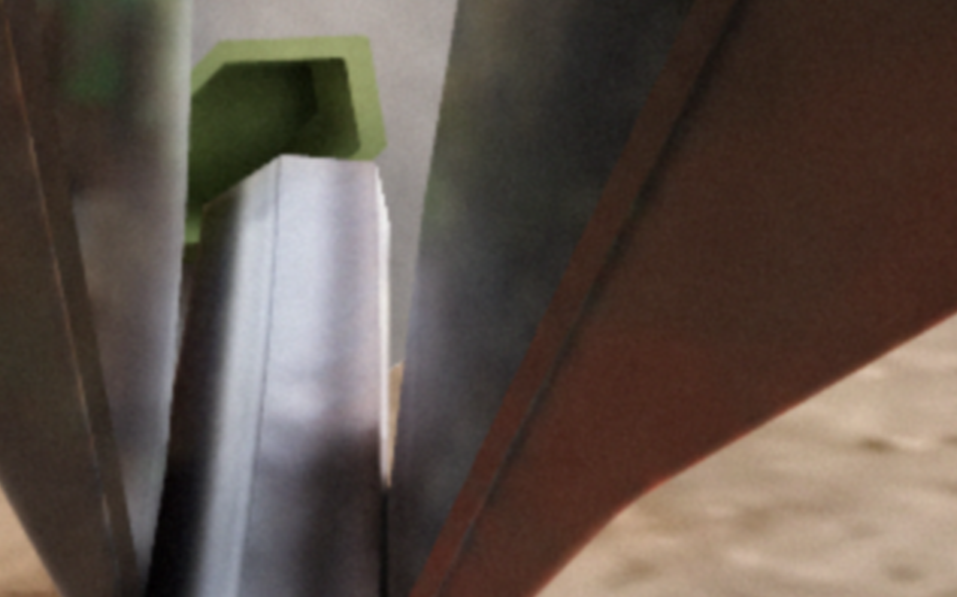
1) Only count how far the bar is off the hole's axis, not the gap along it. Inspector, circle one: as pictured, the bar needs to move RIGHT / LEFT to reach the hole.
Left
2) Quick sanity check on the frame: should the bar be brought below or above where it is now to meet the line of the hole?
Above
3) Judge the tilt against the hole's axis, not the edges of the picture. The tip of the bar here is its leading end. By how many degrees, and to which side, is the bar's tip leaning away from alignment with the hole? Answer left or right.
18 degrees, right
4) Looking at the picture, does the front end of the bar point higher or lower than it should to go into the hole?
higher
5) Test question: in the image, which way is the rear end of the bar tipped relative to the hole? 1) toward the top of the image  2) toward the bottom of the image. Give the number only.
2
